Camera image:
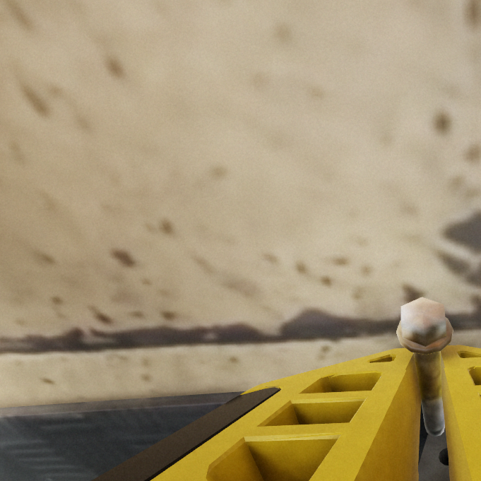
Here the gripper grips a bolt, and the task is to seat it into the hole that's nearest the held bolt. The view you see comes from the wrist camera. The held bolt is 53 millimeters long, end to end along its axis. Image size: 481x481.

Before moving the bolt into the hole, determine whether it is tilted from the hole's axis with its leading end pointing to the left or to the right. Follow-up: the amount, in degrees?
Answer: 3 degrees left
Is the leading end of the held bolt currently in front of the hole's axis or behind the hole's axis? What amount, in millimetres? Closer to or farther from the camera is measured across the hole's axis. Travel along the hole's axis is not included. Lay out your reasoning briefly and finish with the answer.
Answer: Leading end at (434, 427), hole at (448, 456)
Gap along the axis ≈ 11.7 mm
Pushed straight in, it lands at (440, 450)
Its miss has a component of 8.0 px away from the viewer
Scale that way ≈ 2.71 px/mm
Offset = 8.0 / 2.71 = 3.0 mm
So: 3.0 mm behind
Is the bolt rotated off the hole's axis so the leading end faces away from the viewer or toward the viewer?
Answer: away
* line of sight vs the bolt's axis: 23 degrees
